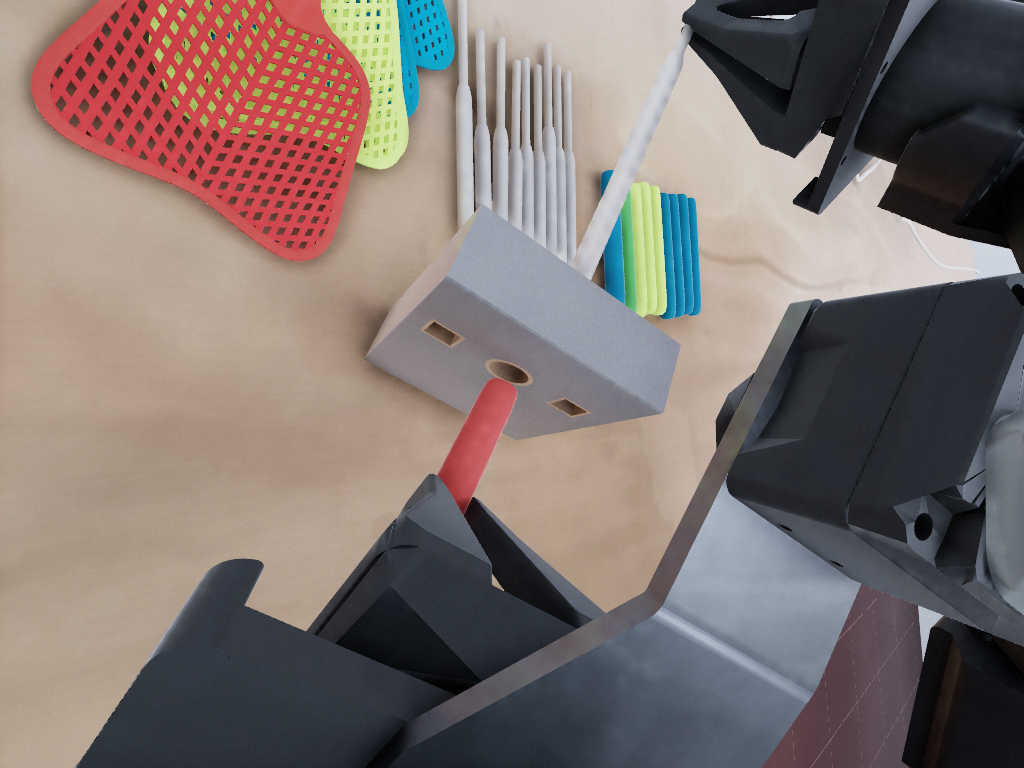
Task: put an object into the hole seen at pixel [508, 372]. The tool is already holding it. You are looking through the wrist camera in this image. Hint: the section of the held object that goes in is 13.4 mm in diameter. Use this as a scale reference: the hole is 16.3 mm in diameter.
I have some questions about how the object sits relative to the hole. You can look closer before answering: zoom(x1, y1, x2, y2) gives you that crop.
zoom(410, 320, 620, 530)
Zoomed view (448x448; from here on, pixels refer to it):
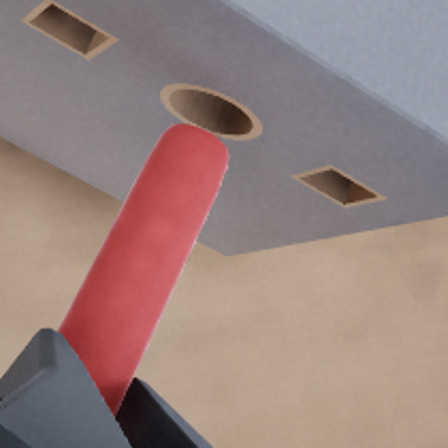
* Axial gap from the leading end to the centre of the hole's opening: 10 mm
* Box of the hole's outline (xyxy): [169, 89, 252, 135]
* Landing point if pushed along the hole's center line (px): [219, 89]
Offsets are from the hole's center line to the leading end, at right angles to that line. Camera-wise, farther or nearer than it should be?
Nearer
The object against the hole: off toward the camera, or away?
toward the camera
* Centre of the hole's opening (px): [210, 112]
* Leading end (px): [199, 141]
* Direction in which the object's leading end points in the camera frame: [0.39, -0.82, 0.42]
